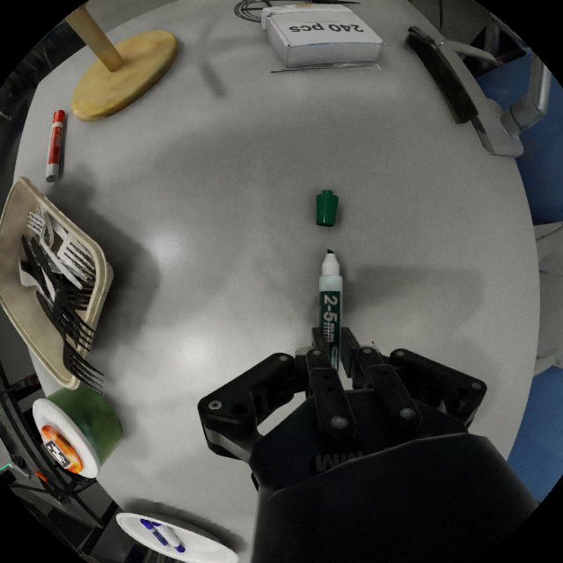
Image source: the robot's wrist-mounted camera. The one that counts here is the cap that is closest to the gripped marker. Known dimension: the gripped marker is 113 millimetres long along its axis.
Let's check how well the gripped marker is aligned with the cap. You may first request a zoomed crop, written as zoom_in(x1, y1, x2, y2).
zoom_in(280, 200, 380, 300)
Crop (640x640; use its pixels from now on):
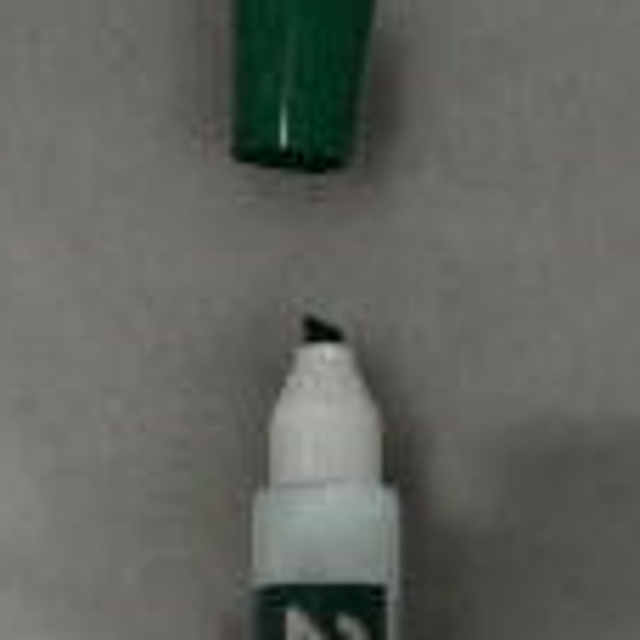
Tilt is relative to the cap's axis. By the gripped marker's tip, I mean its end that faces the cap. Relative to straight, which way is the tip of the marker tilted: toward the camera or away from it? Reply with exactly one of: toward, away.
away
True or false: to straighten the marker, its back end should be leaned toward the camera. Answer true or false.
false
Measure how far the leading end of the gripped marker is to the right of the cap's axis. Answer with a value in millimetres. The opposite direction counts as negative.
4
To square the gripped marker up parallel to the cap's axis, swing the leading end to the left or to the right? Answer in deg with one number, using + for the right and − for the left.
6
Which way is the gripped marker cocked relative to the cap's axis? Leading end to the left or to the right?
left
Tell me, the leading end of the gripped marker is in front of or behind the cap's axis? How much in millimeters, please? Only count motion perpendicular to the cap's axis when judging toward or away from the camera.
Hard to tell from this view: probably between 10 mm in front and 5 mm behind. I'd look again from closer, or from another side.
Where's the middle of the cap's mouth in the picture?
(292, 160)
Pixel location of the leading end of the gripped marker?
(315, 313)
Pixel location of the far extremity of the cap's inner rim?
(292, 171)
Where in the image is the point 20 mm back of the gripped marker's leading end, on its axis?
(318, 476)
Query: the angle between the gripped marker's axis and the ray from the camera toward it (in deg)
74 degrees
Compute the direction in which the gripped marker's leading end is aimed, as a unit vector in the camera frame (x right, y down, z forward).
[0.03, -0.99, 0.14]
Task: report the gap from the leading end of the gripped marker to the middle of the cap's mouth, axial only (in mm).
19 mm
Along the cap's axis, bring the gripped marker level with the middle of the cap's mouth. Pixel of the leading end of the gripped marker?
(328, 160)
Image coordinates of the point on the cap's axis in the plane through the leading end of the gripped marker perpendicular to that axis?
(279, 312)
